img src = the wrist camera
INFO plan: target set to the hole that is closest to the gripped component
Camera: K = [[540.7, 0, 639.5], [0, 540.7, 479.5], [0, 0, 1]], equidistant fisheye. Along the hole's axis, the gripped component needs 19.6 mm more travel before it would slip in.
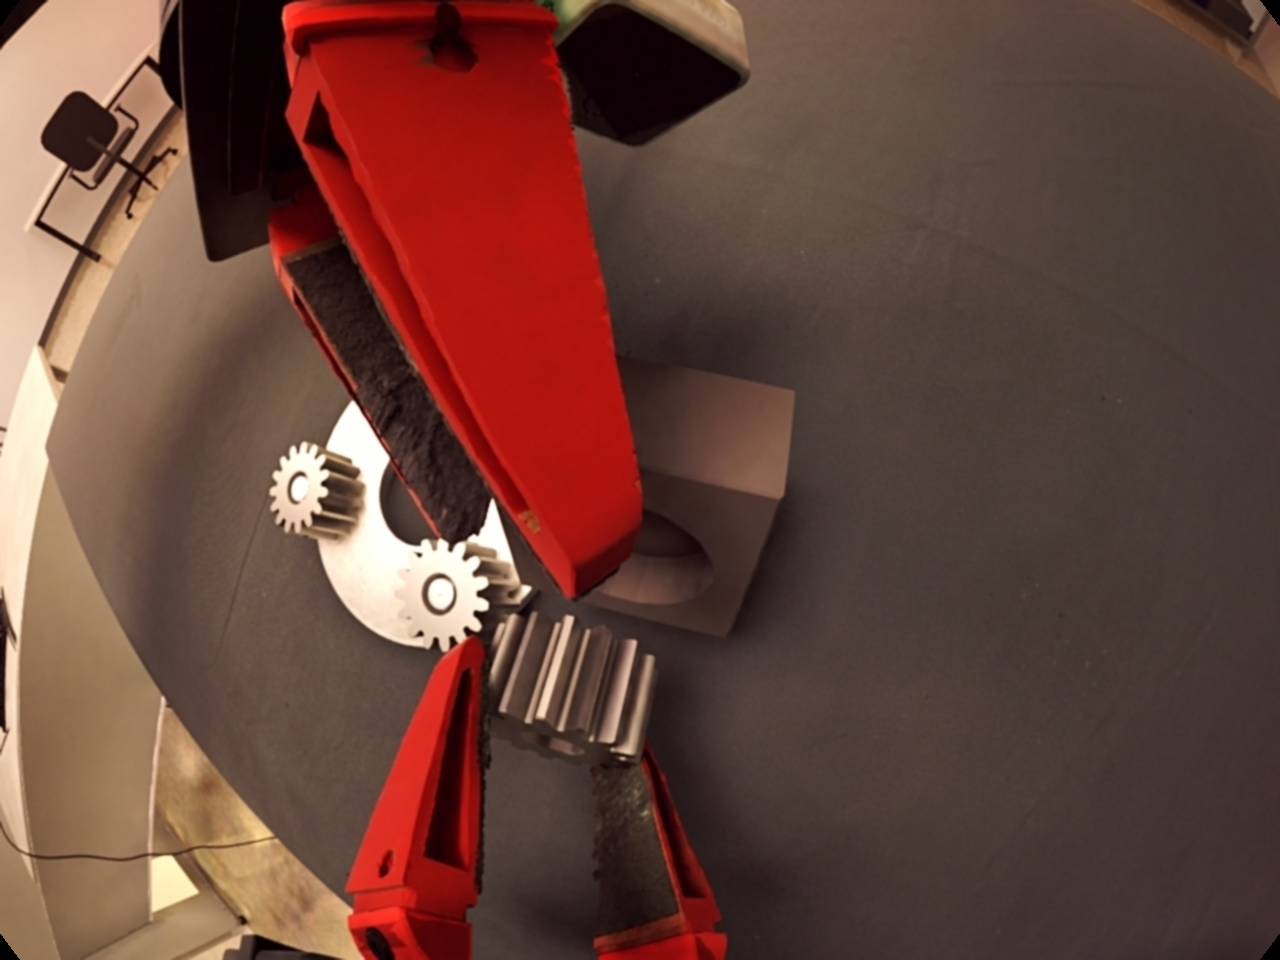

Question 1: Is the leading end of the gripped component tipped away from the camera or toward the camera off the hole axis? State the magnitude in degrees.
3.6° away

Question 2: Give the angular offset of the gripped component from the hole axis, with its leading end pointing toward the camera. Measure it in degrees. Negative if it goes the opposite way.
-3.6

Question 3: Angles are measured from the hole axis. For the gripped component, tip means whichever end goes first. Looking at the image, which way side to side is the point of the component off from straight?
Left

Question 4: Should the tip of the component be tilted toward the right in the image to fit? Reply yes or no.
yes

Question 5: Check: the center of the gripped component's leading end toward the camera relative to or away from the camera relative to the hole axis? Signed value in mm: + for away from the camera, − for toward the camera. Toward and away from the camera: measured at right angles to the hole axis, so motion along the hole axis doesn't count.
20.3

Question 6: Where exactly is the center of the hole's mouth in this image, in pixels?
[621, 557]

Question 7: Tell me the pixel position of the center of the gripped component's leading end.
[577, 652]

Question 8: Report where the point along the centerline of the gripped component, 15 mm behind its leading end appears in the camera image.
[562, 705]

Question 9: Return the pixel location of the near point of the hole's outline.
[640, 505]

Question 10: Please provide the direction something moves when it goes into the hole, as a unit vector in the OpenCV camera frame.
[0.26, -0.74, 0.62]

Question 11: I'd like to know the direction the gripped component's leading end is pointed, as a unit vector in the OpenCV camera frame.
[0.19, -0.72, 0.66]

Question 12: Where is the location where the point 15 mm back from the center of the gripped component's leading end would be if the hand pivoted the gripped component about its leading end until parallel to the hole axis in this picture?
[558, 705]

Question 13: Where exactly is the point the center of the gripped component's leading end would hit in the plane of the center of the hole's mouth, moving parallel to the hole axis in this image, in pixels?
[600, 588]
